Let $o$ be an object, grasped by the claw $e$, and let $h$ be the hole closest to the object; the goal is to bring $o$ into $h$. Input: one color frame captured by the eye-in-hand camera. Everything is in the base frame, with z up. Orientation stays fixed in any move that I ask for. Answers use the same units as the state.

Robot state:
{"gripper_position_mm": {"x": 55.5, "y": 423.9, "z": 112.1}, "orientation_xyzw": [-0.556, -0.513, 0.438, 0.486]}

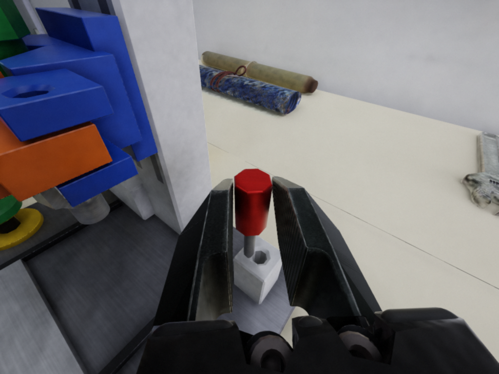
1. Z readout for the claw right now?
112.1 mm

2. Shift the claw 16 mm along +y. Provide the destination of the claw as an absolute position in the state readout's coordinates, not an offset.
{"x": 55.5, "y": 439.9, "z": 112.1}

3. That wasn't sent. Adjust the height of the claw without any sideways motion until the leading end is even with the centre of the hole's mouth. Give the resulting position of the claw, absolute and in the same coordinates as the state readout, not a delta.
{"x": 55.5, "y": 423.9, "z": 109.2}
